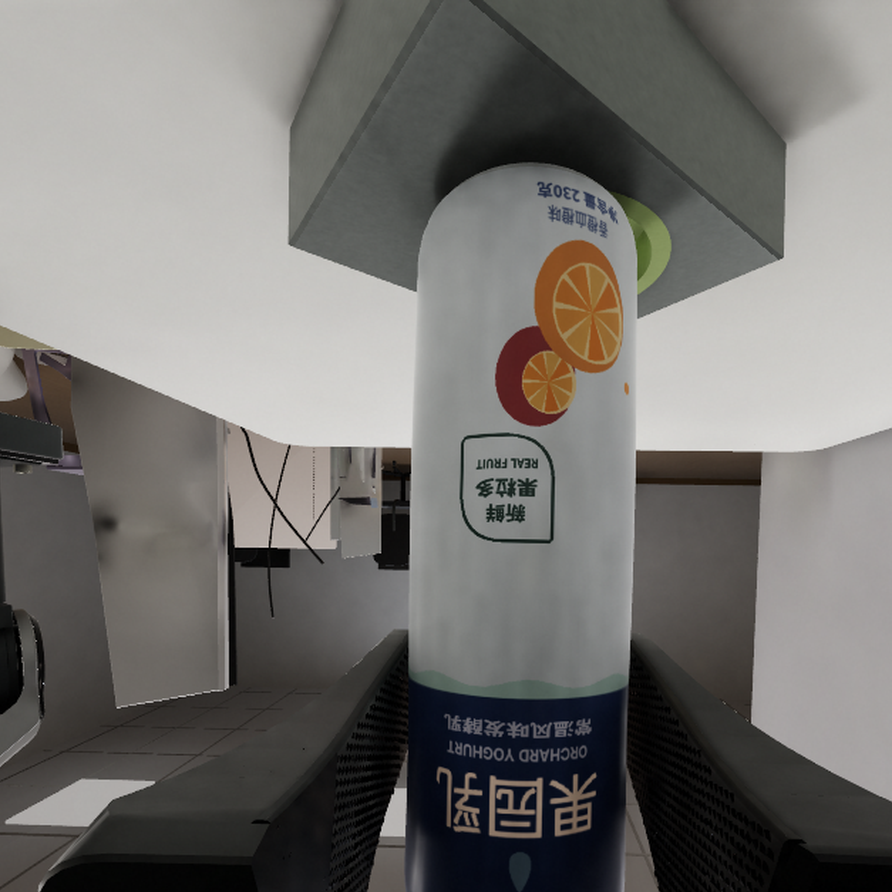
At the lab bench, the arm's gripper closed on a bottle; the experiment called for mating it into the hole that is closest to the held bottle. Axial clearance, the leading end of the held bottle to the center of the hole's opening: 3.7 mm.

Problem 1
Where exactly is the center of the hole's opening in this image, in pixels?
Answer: (553, 266)
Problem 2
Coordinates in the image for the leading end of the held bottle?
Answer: (527, 233)
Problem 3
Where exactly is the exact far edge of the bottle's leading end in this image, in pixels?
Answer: (528, 287)
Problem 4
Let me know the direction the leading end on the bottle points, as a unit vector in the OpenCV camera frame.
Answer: [0.02, -1.00, 0.07]
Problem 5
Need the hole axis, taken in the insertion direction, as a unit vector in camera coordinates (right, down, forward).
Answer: [0.02, -1.00, -0.01]
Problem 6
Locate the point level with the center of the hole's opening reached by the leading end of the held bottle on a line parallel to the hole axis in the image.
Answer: (527, 218)
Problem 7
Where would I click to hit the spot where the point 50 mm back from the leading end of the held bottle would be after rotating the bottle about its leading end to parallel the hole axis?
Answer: (523, 445)
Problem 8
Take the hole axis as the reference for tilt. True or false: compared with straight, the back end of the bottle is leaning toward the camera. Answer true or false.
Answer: true
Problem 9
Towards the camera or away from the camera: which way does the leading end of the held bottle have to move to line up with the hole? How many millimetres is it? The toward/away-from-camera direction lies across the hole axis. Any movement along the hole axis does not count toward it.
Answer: Away, 21 mm
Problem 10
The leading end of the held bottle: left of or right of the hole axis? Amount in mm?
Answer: Left, 7 mm
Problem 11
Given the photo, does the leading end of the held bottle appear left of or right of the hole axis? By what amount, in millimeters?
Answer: Left, 7 mm
